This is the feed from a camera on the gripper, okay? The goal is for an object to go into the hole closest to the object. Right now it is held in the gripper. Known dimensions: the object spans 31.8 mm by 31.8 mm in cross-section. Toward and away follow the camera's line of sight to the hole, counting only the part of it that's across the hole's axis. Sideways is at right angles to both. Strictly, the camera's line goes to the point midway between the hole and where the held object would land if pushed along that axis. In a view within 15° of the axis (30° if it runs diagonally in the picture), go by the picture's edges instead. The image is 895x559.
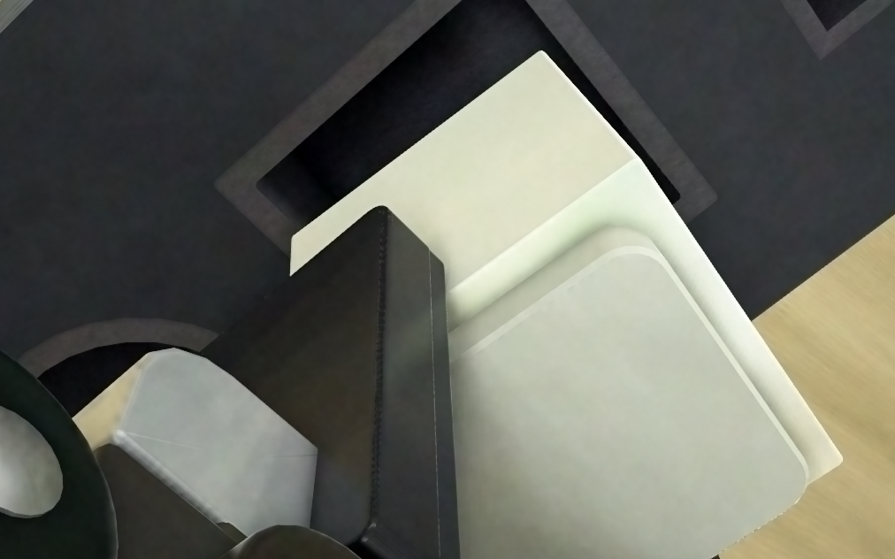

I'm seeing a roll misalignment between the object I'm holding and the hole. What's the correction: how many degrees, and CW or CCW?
4° CCW
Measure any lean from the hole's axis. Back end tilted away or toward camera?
toward
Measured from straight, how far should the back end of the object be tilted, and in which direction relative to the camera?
6°, away from the camera
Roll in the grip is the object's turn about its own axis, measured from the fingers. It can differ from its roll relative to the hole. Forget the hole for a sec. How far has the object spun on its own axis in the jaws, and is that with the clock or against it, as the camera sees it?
5 degrees with the clock
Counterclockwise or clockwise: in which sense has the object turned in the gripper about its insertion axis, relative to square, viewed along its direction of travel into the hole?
Clockwise
